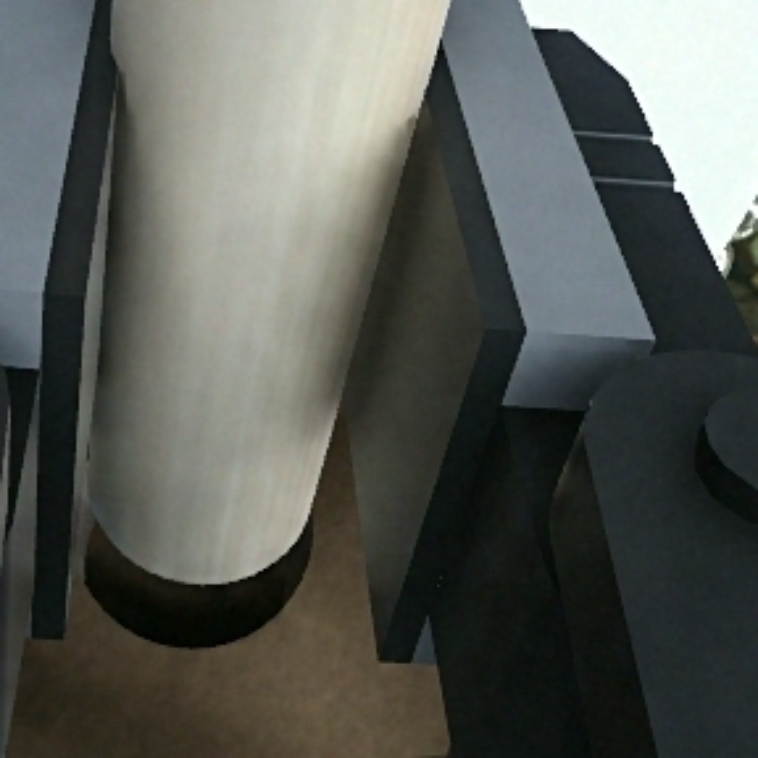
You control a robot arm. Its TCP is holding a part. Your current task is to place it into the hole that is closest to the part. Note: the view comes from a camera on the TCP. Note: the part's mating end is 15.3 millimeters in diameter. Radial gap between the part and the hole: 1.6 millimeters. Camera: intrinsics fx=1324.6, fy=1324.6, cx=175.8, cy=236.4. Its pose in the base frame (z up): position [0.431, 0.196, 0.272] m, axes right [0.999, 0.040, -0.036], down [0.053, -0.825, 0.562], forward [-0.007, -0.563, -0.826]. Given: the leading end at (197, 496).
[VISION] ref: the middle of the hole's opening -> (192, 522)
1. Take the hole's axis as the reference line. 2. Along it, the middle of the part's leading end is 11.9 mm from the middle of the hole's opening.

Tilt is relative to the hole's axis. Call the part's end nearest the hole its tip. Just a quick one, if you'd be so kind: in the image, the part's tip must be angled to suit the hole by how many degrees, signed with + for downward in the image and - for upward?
-24.6°

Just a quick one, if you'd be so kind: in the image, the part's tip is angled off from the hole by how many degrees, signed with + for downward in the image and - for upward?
+24.6°

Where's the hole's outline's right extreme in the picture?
(313, 522)

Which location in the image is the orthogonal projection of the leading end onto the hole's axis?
(196, 490)

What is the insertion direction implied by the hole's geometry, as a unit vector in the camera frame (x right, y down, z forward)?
[-0.01, 0.38, 0.93]

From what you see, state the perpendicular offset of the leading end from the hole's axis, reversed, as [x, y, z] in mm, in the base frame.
[-0.1, 0.2, -0.3]

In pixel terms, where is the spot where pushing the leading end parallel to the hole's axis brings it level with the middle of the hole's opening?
(192, 527)

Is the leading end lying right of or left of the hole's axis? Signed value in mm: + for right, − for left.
0.1

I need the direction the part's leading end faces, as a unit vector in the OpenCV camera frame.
[-0.09, 0.73, 0.68]

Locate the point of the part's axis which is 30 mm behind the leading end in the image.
(252, 156)

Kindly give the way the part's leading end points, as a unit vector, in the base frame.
[-0.05, -0.99, -0.15]

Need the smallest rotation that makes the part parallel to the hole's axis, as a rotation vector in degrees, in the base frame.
[25, -2, 3]

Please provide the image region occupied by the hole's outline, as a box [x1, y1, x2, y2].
[70, 403, 313, 649]
